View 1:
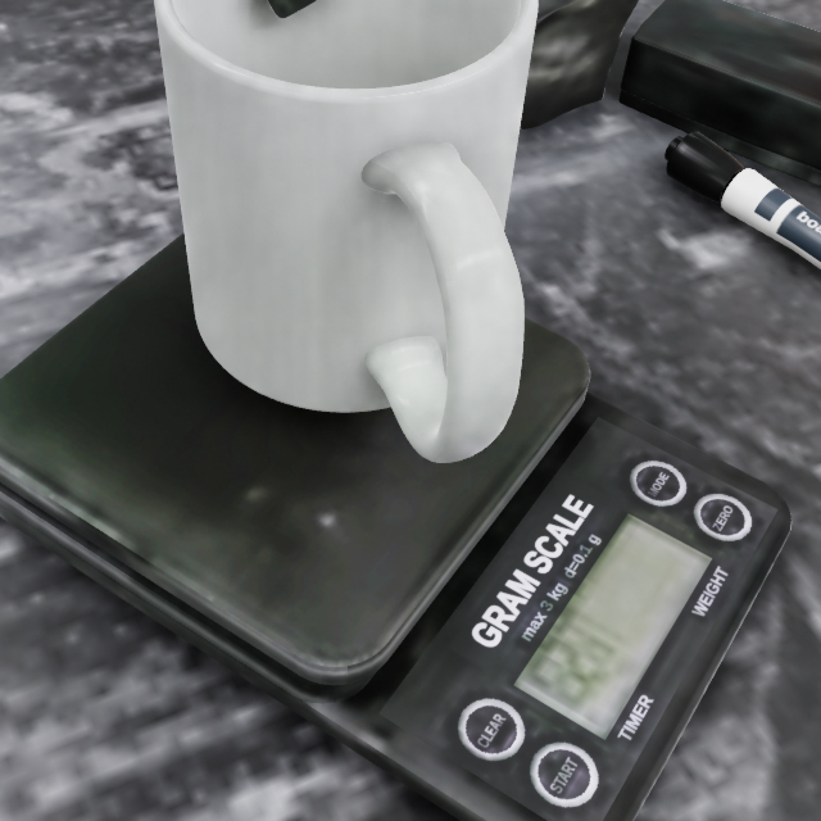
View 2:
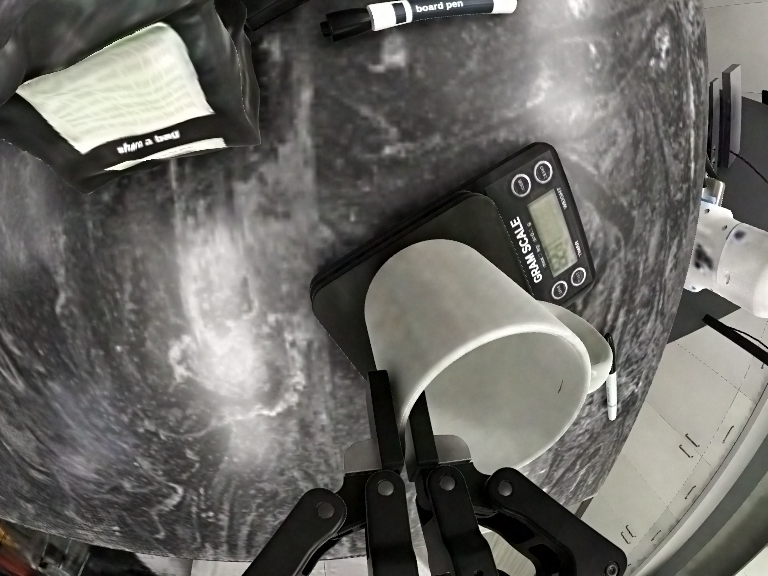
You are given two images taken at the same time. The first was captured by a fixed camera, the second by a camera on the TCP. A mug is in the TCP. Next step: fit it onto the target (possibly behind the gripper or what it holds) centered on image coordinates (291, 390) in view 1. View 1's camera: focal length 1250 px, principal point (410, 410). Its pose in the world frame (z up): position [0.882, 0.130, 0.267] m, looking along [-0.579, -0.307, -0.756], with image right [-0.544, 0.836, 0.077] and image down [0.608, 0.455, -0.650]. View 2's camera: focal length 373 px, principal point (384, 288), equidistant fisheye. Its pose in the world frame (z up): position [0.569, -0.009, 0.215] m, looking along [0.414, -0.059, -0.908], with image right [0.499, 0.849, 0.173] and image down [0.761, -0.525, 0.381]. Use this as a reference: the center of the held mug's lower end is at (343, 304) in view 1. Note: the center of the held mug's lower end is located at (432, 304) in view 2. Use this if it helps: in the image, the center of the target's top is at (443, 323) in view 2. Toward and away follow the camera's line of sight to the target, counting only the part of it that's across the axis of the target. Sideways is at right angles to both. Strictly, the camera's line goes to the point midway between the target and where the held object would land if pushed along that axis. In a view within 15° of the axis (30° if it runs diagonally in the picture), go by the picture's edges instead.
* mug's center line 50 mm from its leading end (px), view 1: (345, 155)
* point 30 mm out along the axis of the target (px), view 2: (459, 347)
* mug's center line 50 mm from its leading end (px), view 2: (462, 352)
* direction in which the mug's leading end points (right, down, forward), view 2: [-0.17, -0.41, 0.90]
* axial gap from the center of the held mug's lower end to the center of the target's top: 13 mm
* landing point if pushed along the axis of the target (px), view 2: (426, 295)
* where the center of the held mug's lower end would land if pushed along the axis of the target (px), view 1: (342, 338)
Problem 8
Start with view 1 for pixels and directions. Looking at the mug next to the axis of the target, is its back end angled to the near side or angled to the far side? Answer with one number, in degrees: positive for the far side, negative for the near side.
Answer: 0
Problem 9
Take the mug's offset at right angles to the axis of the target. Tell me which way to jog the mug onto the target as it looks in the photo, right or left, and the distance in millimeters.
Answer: Left, 13 millimeters
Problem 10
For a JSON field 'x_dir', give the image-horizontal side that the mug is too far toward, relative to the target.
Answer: right
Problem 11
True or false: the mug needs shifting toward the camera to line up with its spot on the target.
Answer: True
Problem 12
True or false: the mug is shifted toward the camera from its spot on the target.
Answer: False
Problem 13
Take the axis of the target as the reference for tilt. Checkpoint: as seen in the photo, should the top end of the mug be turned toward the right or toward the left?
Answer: right
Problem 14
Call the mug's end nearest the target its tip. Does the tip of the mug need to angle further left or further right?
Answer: Further left
